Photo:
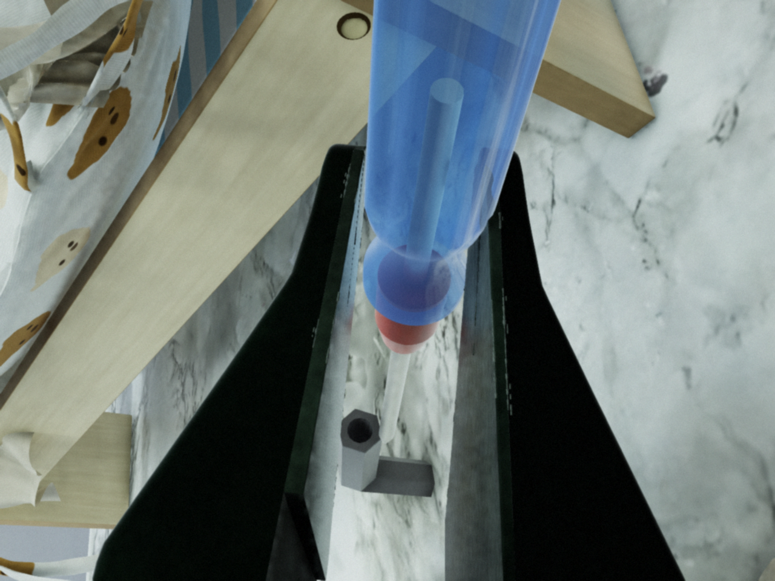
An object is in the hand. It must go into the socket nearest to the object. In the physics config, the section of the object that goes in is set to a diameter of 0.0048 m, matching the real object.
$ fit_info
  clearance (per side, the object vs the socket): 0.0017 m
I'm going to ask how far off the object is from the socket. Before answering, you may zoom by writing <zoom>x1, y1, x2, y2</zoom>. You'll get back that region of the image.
<zoom>310, 350, 440, 480</zoom>
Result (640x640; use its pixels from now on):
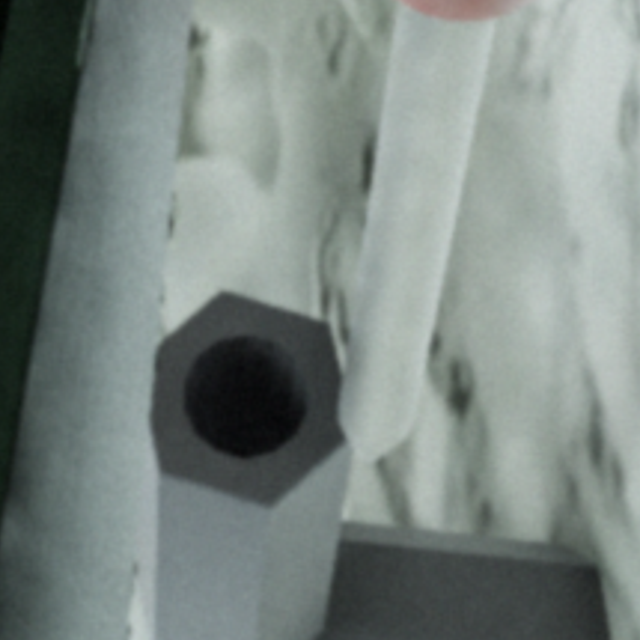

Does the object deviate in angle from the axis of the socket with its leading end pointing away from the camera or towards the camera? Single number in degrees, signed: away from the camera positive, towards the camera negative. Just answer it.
0

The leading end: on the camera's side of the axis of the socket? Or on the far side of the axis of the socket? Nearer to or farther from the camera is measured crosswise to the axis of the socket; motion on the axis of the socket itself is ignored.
camera's side

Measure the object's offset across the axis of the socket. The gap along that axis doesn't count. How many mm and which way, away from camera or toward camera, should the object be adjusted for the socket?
3.3 mm away from the camera.
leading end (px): (369, 451)
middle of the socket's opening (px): (245, 396)
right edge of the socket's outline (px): (308, 404)
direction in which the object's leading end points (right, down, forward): [-0.05, 0.46, 0.89]
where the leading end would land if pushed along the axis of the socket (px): (367, 461)
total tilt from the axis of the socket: 0°
